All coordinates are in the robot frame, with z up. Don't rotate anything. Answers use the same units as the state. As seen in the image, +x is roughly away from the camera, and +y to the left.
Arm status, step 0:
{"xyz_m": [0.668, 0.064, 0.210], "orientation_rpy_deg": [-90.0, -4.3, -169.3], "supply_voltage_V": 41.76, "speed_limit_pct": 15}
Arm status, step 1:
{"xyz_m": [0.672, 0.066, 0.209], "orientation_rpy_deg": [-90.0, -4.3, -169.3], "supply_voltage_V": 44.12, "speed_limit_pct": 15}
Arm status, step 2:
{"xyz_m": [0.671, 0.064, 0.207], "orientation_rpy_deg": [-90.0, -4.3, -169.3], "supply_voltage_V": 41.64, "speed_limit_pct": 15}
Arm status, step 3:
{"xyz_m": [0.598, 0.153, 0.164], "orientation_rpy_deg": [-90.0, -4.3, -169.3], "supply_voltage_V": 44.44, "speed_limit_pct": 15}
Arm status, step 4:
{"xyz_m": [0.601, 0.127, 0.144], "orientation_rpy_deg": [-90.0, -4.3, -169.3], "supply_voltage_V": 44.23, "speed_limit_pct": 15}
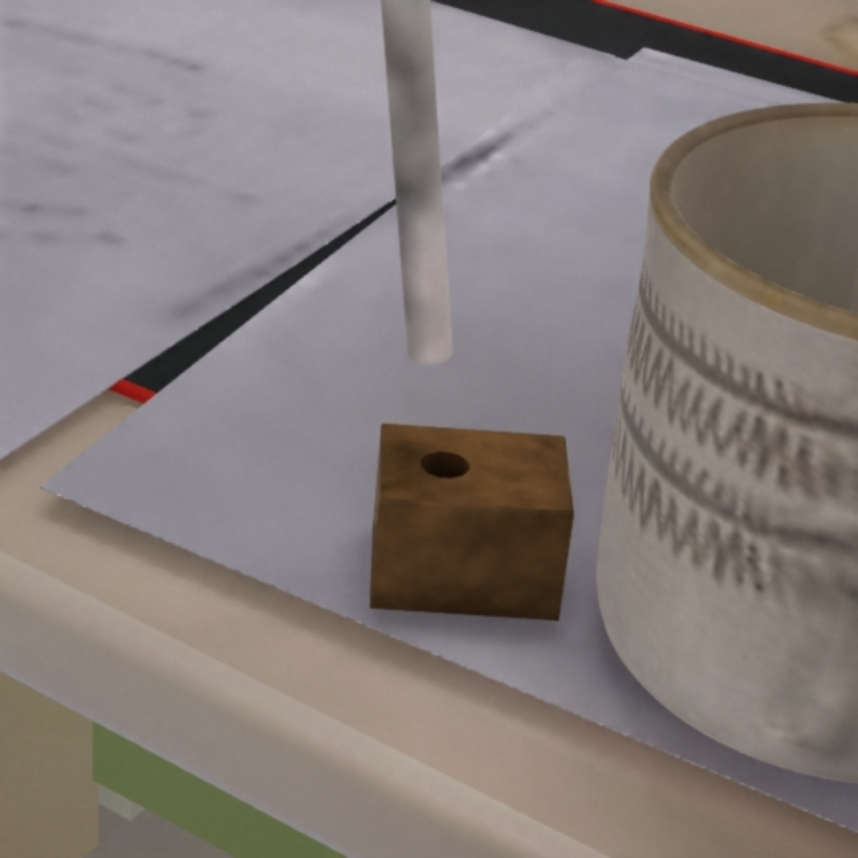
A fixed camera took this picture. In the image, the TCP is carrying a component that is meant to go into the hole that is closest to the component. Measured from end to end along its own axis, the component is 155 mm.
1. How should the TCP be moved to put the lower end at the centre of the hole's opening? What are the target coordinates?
[0.593, 0.123, 0.128]
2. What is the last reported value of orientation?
[-90.0, -4.3, -169.3]
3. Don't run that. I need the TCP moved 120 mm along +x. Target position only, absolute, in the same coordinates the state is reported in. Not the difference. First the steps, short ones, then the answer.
Now at [0.601, 0.127, 0.144]
Move by [0.120, 0.000, 0.000]
x: 0.601 + 0.120 = 0.721
y: 0.127 + 0.000 = 0.127
z: 0.144 + 0.000 = 0.144
Answer: [0.721, 0.127, 0.144]
